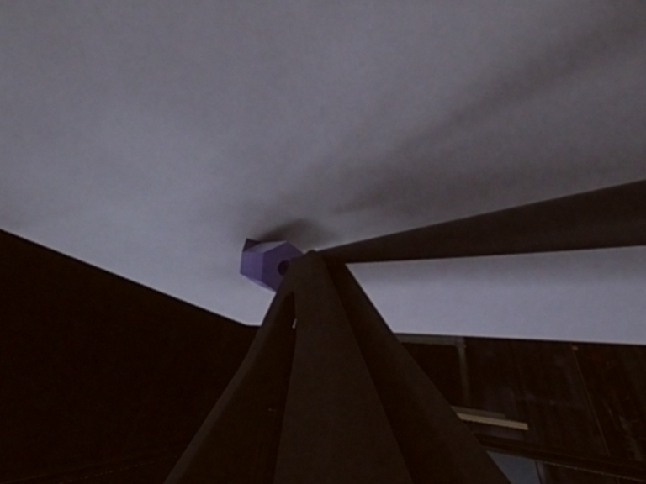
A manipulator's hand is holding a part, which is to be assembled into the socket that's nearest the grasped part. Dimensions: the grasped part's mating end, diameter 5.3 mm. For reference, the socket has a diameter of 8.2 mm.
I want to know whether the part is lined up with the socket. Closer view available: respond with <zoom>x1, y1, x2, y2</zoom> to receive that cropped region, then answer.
<zoom>230, 210, 330, 310</zoom>
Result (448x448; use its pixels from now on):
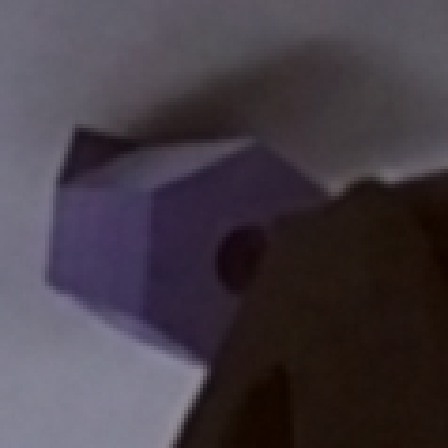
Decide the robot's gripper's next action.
Tilt the part's tail end 6 degrees toward the bottom of the picture, pivoting on its leading end. Shift the part 3.6 mm toward the bottom of the picture and 4.3 mm to the far side. Then guide it straight in.
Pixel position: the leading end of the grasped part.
(281, 230)
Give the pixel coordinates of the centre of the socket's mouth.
(250, 261)
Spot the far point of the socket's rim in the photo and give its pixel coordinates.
(285, 266)
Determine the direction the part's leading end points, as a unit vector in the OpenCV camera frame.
[-0.50, 0.12, 0.86]
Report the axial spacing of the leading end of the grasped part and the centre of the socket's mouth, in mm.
16.9
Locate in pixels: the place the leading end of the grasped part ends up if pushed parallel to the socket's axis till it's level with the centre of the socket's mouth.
(219, 223)
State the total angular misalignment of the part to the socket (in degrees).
6
